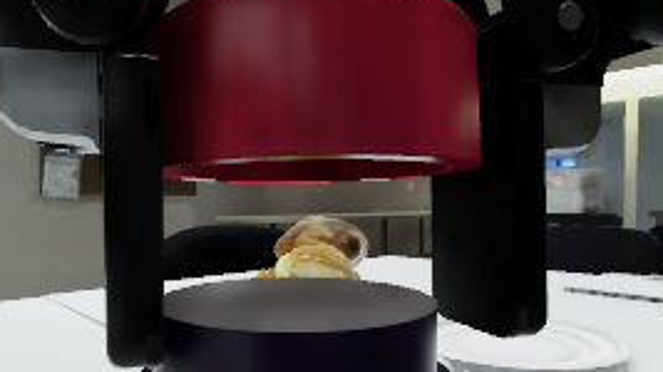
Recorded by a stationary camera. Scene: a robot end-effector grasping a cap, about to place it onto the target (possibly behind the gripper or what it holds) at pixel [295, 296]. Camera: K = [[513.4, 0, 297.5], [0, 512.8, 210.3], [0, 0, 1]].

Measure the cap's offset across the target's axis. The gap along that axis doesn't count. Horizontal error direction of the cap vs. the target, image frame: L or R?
R

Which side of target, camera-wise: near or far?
Far.
